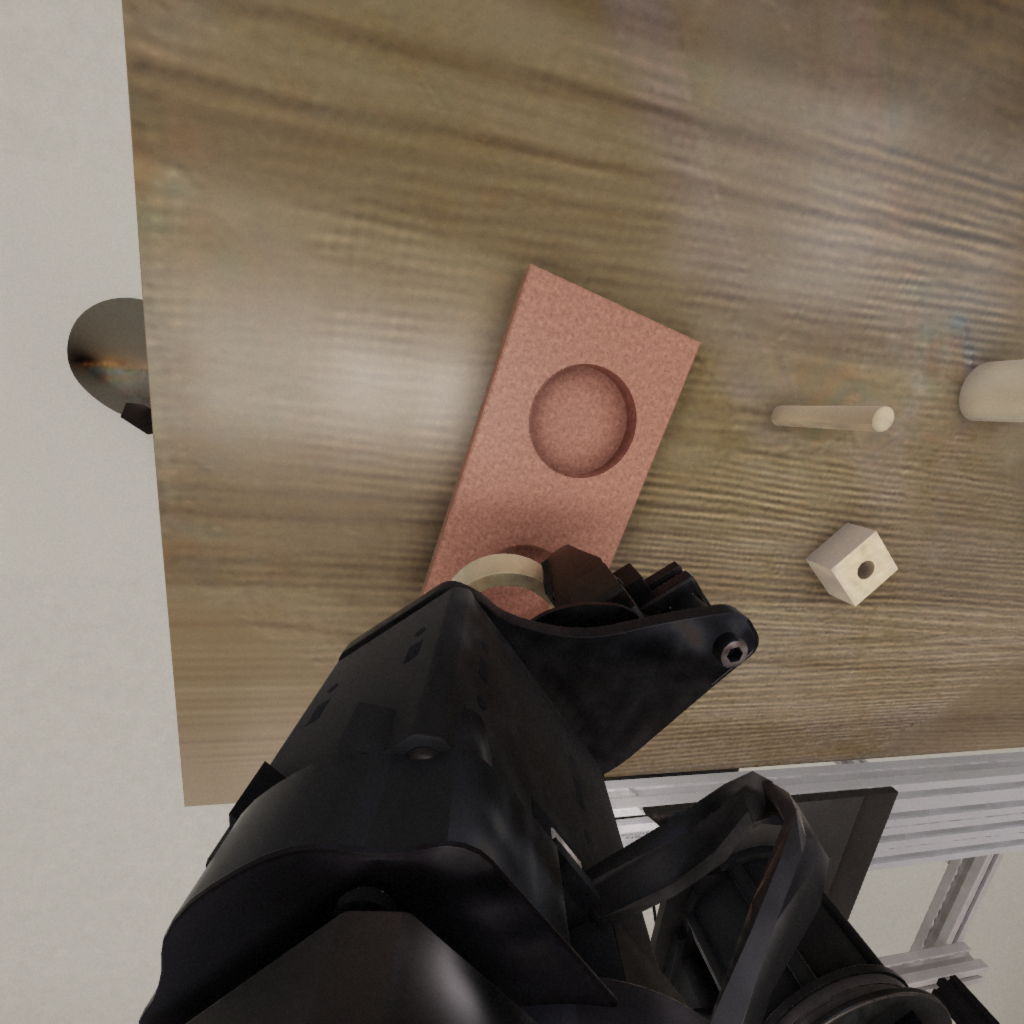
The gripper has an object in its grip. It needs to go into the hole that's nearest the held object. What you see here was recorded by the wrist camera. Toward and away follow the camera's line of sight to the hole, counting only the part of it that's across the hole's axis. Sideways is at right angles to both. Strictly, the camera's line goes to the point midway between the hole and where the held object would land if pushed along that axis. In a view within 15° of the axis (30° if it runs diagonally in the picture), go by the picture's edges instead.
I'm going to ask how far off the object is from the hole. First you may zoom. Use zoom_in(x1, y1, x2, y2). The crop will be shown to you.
zoom_in(300, 350, 630, 680)
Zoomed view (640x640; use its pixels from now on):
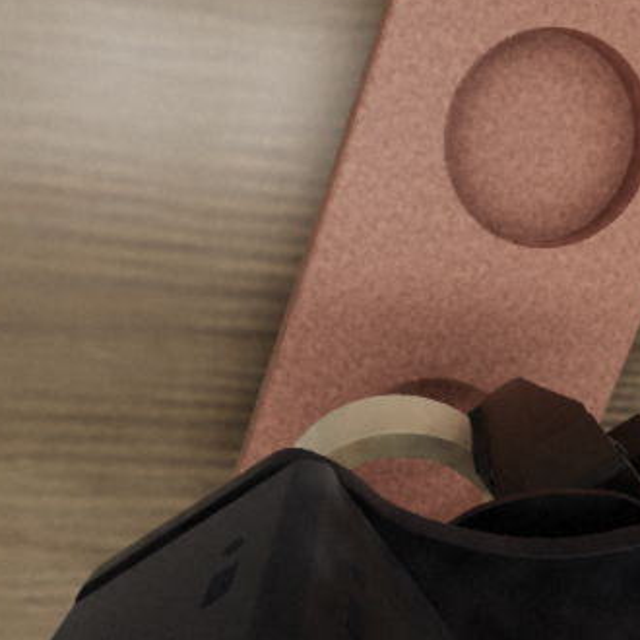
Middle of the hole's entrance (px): (428, 473)
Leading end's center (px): (394, 499)
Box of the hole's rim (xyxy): [326, 378, 525, 563]
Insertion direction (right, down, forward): [-0.18, -0.25, 0.95]
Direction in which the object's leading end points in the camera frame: [-0.07, -0.29, 0.95]
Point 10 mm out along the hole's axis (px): (437, 494)

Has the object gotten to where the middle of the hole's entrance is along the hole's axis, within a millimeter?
No
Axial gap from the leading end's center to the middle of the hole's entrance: 33 mm
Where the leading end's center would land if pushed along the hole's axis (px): (369, 427)

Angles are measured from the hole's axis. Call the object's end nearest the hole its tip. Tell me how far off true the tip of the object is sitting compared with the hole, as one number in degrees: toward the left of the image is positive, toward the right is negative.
-7°

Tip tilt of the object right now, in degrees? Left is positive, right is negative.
-7°

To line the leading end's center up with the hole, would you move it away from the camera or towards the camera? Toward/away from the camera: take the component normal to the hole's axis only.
Away

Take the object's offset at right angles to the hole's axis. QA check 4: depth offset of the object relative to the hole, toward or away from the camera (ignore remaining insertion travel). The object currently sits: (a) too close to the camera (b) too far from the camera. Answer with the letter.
a

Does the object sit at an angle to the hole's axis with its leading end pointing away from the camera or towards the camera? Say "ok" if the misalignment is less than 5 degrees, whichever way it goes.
ok

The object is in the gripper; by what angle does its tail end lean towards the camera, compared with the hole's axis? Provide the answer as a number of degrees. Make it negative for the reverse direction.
0
